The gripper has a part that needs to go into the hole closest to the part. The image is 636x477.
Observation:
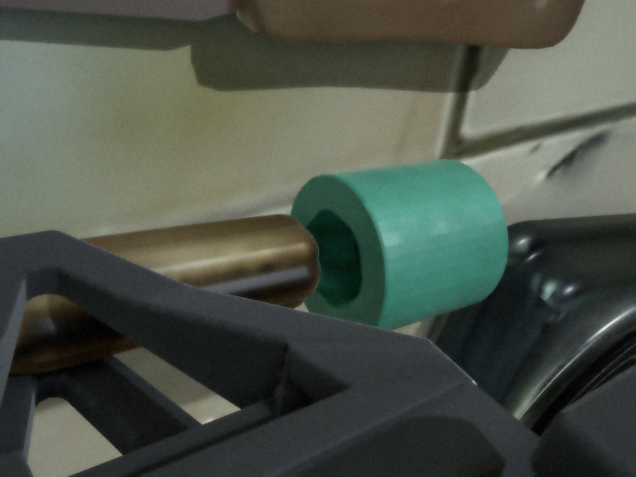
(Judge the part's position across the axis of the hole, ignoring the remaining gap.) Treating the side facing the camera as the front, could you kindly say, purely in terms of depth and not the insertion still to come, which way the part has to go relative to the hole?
Toward the back
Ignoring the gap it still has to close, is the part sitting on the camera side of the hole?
Yes
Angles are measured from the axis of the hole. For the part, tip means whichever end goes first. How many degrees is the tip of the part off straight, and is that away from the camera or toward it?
2°, toward the camera
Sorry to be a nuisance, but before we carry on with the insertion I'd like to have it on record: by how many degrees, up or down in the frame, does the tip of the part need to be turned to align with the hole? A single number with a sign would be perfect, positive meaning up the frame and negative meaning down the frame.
+2°
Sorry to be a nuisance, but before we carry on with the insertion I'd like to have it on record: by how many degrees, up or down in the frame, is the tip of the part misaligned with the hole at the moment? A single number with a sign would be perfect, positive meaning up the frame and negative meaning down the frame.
-2°
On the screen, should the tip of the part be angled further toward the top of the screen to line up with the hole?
Yes
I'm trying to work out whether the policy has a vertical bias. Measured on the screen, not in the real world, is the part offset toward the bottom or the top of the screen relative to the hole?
Top
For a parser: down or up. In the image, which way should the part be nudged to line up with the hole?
down
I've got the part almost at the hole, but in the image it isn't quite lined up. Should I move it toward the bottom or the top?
bottom
